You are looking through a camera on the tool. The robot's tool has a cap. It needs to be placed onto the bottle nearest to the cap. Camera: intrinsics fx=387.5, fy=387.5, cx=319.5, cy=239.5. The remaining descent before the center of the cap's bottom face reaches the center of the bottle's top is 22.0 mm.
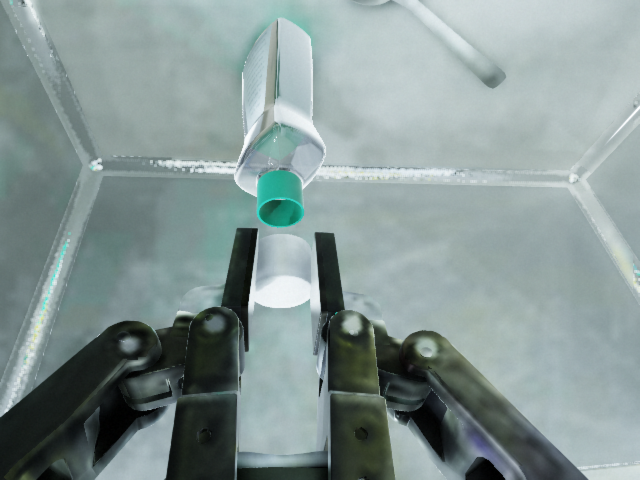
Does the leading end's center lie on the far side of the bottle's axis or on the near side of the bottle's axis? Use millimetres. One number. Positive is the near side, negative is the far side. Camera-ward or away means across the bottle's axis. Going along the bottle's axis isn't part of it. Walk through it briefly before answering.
Leading end at (281, 252), bottle at (280, 213)
Gap along the axis ≈ 22.0 mm
Pushed straight on, it lands at (279, 208)
Its miss has a component of 4.4 px to the near side
Scale that way ≈ 1.51 px/mm
Offset = 4.4 / 1.51 = 2.9 mm
Answer: +2.9
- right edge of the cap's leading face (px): (311, 251)
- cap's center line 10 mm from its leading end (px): (281, 274)
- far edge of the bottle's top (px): (281, 227)
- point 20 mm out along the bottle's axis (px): (282, 252)
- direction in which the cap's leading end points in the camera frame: [-0.08, -0.78, 0.62]
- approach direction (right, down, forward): [-0.09, -0.81, 0.57]
